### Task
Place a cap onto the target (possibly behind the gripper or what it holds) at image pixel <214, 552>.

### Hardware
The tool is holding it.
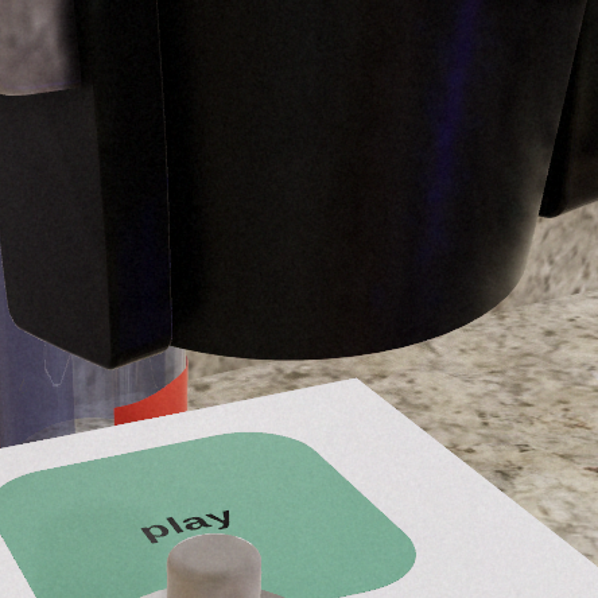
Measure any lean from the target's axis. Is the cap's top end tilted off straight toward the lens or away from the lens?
Toward the lens, 7 degrees.

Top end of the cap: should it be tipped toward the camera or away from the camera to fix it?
away

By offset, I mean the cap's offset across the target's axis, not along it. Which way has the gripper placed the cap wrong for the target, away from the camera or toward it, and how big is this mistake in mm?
Away from the camera, 4.1 mm.

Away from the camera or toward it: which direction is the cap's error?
Away from the camera.

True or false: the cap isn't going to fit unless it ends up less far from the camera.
True

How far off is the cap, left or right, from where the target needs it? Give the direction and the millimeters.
6.7 mm right

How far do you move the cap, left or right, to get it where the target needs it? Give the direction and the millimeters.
6.7 mm left

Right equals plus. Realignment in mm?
-6.7 mm

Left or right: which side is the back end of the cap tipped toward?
Right

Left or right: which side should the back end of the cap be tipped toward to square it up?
Left

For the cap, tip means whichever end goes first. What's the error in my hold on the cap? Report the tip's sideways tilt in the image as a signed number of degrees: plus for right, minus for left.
-2°
